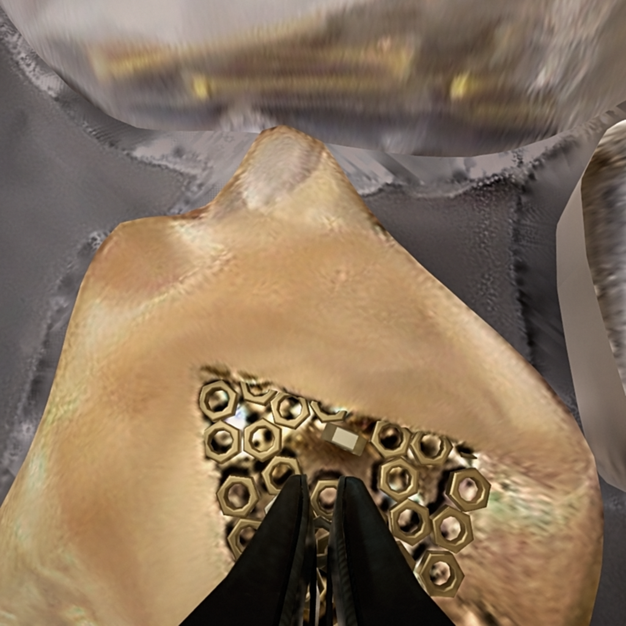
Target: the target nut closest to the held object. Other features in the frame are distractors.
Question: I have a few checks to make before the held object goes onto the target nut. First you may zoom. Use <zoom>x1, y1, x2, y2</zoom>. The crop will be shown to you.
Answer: <zoom>210, 396, 440, 626</zoom>
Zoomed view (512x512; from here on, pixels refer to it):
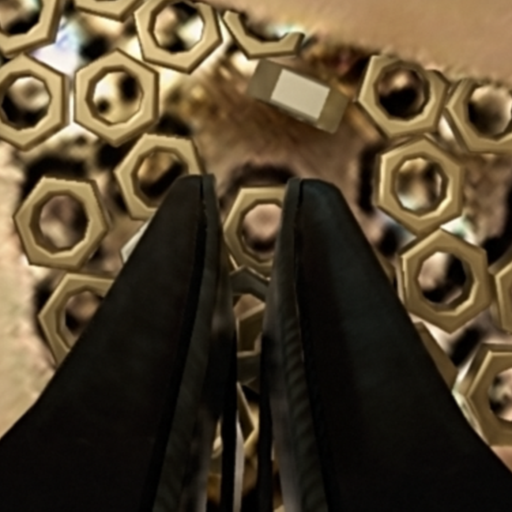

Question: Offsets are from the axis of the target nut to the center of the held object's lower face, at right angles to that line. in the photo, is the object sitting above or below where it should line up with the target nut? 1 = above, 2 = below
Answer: 1

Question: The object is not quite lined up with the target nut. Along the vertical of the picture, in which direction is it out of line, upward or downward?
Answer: Upward

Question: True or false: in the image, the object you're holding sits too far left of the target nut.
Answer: False

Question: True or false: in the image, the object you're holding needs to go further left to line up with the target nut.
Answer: True

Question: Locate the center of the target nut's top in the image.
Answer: [203, 423]

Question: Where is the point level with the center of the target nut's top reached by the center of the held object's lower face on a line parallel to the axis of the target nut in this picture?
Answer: [243, 313]

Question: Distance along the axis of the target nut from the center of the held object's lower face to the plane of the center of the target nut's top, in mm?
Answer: Hard to tell from nearly end-on: about 0 to 10 mm. A look from the side would help.

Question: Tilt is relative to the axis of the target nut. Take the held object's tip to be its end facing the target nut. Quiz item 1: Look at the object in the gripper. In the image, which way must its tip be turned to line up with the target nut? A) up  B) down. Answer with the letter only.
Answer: A

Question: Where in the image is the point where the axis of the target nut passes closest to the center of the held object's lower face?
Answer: [202, 437]

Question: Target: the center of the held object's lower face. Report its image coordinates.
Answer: [244, 321]

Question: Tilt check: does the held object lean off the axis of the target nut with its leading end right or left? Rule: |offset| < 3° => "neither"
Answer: neither

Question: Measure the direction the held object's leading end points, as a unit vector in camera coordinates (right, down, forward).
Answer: [0.02, 0.32, 0.95]
